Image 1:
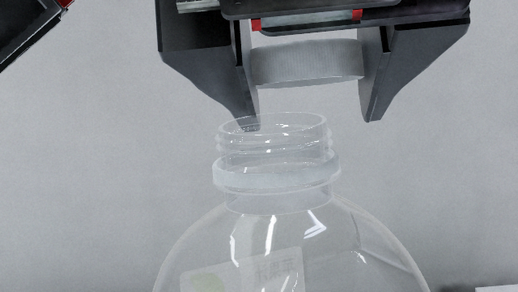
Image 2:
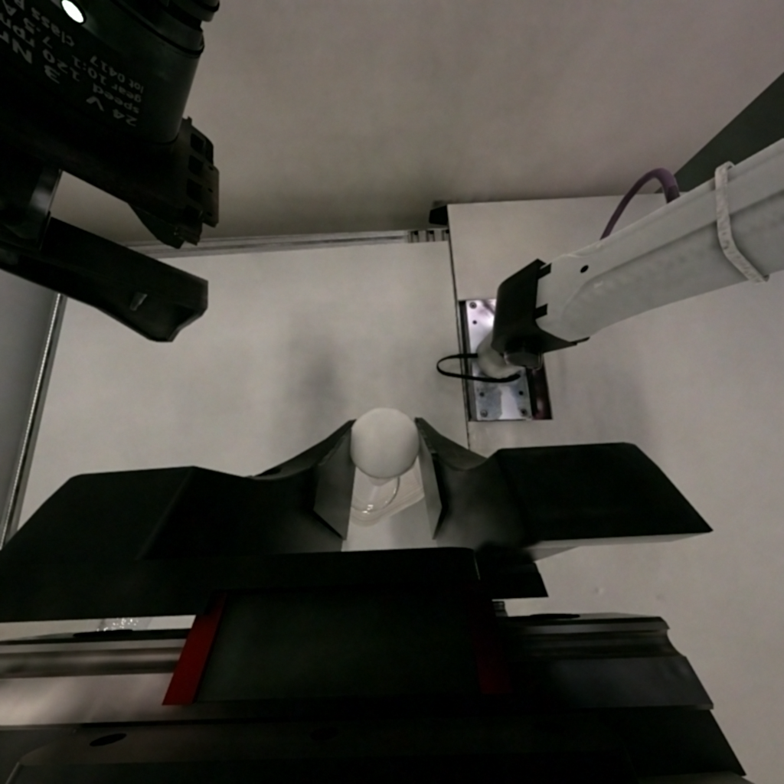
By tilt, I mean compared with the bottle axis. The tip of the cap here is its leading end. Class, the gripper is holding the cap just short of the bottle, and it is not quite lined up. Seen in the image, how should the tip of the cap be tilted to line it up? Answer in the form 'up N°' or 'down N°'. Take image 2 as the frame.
up 13.3°

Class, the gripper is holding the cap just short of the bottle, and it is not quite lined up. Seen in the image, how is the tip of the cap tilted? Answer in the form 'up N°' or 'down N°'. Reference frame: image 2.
down 13.3°

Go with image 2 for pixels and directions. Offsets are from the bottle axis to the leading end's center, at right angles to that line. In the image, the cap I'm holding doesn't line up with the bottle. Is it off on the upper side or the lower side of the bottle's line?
upper

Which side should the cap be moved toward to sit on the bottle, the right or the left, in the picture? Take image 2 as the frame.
left

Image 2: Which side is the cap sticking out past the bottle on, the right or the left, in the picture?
right

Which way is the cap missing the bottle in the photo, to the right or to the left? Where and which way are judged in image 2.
It's missing it to the right.
